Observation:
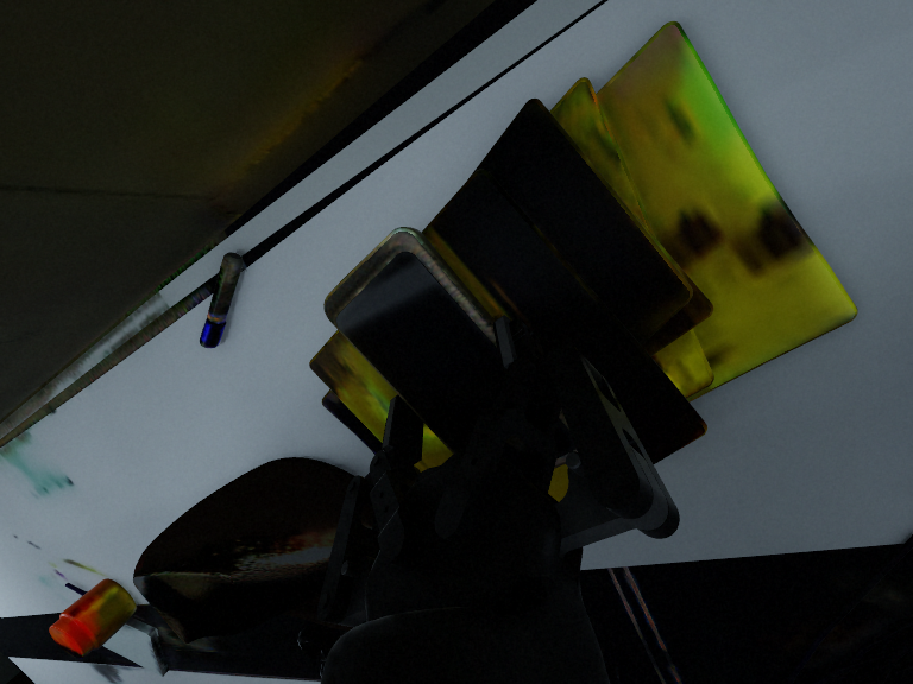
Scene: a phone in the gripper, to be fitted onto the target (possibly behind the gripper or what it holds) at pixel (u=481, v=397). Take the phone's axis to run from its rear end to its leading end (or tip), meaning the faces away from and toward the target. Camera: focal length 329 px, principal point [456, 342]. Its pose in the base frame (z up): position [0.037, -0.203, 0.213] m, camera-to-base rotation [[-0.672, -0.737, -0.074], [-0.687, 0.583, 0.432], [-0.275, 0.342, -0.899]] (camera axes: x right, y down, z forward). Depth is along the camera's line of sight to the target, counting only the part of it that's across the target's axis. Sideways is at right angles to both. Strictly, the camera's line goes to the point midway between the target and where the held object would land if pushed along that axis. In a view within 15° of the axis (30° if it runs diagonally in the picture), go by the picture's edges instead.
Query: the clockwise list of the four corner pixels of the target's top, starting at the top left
[482, 162], [722, 442], [480, 547], [303, 365]
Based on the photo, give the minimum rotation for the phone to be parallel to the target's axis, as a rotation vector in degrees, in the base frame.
[-1, 3, 0]
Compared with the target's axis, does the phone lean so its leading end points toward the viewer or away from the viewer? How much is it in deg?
0°
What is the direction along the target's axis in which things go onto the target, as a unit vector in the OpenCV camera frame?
[0.28, -0.34, 0.90]
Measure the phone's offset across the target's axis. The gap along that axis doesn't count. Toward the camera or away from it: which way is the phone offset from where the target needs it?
Toward
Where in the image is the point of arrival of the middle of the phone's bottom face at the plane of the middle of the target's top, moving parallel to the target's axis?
[459, 364]
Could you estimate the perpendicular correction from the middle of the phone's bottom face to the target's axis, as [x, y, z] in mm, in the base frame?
[-24.1, 4.6, 0.0]
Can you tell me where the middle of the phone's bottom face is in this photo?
[457, 368]
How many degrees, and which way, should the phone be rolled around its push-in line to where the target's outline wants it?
3° counterclockwise.
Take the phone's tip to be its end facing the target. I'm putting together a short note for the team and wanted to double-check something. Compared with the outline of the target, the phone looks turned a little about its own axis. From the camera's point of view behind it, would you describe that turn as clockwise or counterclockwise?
Clockwise
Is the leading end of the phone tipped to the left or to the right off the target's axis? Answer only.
left
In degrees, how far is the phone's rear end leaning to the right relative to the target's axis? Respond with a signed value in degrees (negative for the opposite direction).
3
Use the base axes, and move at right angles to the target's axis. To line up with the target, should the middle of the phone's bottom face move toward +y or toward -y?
+y
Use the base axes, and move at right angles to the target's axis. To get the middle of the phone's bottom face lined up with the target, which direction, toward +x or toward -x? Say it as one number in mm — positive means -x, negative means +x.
24.1
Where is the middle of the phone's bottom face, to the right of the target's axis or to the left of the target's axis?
left
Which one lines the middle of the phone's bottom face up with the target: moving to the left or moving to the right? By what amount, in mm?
right, 20.6 mm
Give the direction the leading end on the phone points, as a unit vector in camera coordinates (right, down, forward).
[0.23, -0.36, 0.90]
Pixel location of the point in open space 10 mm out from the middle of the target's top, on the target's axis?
[477, 406]
